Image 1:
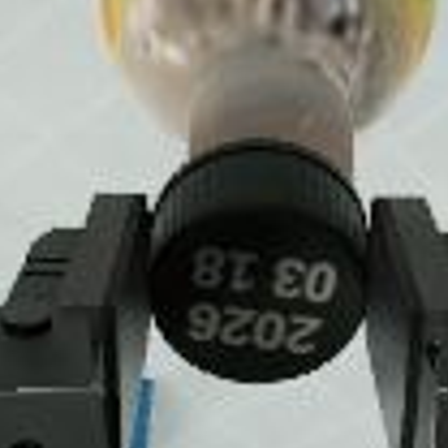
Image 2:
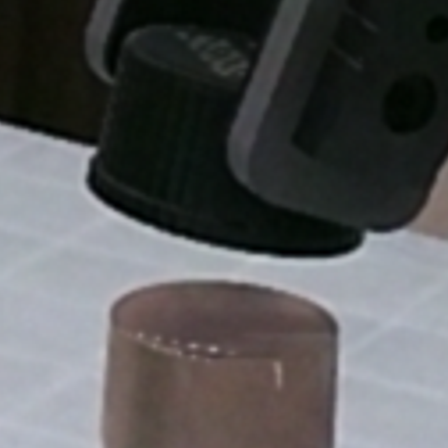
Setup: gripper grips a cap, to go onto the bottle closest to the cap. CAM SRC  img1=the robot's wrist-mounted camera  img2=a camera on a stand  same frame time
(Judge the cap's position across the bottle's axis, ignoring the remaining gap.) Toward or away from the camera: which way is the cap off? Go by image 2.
Away from the camera

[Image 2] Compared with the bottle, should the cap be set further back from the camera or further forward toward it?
Further forward

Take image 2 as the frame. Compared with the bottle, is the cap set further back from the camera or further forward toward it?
Further back

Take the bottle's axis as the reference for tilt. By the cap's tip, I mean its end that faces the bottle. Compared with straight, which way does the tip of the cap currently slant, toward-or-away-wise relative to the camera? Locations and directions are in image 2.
Toward the camera

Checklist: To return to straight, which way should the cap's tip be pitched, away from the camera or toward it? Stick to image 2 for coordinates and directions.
The tip should be pitched 5° away from the camera.

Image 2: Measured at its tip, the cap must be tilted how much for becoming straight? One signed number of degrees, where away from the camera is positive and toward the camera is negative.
+5°

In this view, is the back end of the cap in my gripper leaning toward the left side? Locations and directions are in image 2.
No

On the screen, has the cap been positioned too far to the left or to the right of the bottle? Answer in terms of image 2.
It has been positioned too far to the left.

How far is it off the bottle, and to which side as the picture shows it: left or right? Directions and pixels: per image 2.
0.9 mm to the left

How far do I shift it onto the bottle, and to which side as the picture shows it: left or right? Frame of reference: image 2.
0.9 mm to the right
